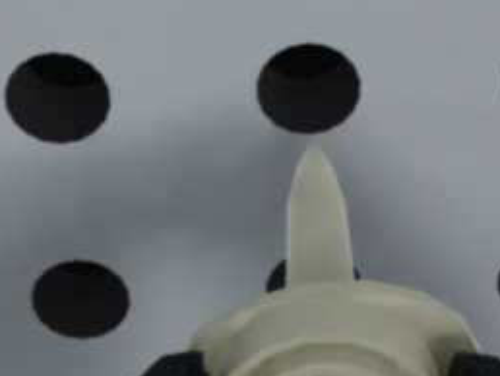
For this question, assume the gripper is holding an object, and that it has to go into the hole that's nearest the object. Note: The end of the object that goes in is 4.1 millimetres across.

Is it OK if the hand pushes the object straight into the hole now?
Yes. It's lined up and straight, so push it straight in.

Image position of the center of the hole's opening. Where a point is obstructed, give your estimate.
(308, 89)

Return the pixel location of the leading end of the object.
(313, 139)

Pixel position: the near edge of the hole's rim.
(305, 43)

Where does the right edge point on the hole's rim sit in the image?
(360, 85)

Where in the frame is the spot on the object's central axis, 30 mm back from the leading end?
(323, 351)

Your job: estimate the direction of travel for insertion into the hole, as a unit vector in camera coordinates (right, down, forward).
[-0.04, -0.49, 0.87]

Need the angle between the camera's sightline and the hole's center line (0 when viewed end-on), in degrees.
30°

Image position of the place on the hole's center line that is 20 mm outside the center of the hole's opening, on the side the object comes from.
(316, 203)

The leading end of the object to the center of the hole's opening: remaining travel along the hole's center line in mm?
9.0 mm

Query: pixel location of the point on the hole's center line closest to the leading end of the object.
(311, 137)

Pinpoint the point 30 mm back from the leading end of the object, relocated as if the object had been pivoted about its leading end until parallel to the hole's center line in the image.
(327, 343)

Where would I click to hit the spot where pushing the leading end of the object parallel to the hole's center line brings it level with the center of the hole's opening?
(309, 91)
